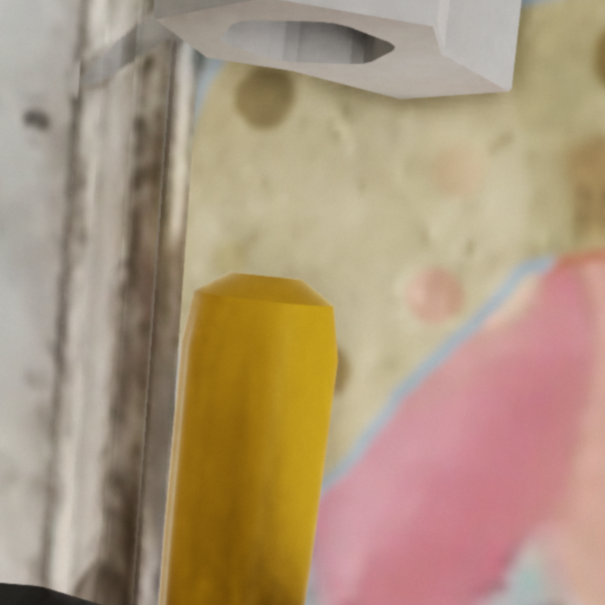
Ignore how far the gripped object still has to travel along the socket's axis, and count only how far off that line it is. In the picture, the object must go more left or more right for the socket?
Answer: More right
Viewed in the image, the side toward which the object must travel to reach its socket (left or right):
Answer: Right
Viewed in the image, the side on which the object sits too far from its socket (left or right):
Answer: Left
